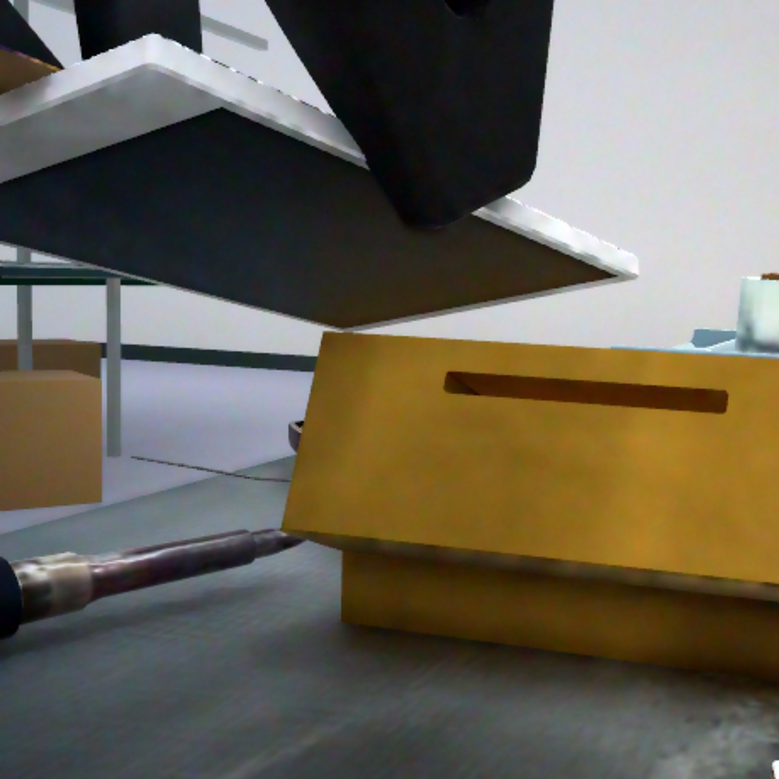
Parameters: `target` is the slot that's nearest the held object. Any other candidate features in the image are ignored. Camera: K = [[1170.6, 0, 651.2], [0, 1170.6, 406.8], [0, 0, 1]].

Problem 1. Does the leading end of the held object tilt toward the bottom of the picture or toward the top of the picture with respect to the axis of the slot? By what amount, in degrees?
Up, 5°
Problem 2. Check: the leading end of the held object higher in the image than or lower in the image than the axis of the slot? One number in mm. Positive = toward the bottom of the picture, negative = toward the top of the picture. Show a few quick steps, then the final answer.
Leading end at (485, 298), slot at (581, 391)
Gap along the axis ≈ 36.9 mm
Pushed straight in, it lands at (579, 390)
Its miss has a component of 1.2 px toward the top of the picture
Scale that way ≈ 6.76 px/mm
Offset = 1.2 / 6.76 = 0.2 mm
Answer: -0.2
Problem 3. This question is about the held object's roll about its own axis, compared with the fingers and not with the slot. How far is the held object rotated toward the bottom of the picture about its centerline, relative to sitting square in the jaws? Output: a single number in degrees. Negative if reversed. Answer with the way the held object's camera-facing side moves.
-8
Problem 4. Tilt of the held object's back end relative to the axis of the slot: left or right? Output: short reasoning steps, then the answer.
Leading end at (485, 298)
50 mm back along its center line: (66, 155)
If it were straight, that would be at (233, 55)
The difference has a component of 183.0 px left
At about 11.9 px/mm, that's 183.0 / 11.9 = 15.4 mm
Its back end leans asin(15.4 / 50) = 18° that way, so its leading end points right
Answer: Left
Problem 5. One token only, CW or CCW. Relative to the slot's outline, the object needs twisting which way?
CW
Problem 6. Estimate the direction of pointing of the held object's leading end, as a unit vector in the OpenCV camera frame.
[0.52, 0.14, 0.84]
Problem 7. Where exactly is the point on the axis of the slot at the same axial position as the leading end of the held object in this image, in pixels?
(486, 300)
